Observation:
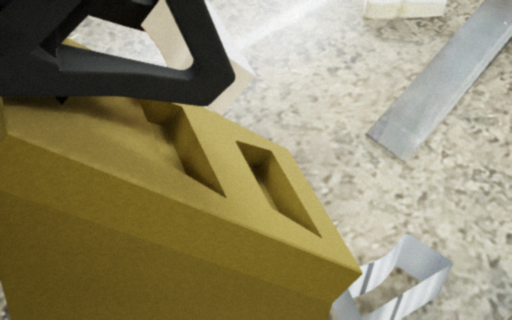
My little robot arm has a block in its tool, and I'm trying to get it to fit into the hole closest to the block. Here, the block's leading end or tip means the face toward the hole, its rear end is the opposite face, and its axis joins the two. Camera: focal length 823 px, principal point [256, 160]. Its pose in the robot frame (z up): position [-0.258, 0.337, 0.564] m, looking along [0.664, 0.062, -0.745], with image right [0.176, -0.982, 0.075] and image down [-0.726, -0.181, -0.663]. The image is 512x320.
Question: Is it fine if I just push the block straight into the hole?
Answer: Not yet. Move the block 16 mm right and 4 mm toward the camera. Then push it straight in.
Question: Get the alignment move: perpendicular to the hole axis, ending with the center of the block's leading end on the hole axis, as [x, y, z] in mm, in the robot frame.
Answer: [-7.9, -13.7, -5.1]
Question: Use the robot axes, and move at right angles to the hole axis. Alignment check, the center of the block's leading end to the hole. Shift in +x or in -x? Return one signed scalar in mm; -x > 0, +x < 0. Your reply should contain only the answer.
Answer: 8
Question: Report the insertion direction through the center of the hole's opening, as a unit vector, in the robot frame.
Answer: [-0.41, 0.52, -0.75]
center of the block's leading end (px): [177, 64]
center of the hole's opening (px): [176, 137]
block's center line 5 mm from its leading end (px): [186, 53]
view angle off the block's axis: 73°
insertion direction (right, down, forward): [-0.64, 0.70, 0.32]
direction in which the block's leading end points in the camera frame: [-0.63, 0.71, 0.32]
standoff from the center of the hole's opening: 19 mm
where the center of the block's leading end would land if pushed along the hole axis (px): [144, 104]
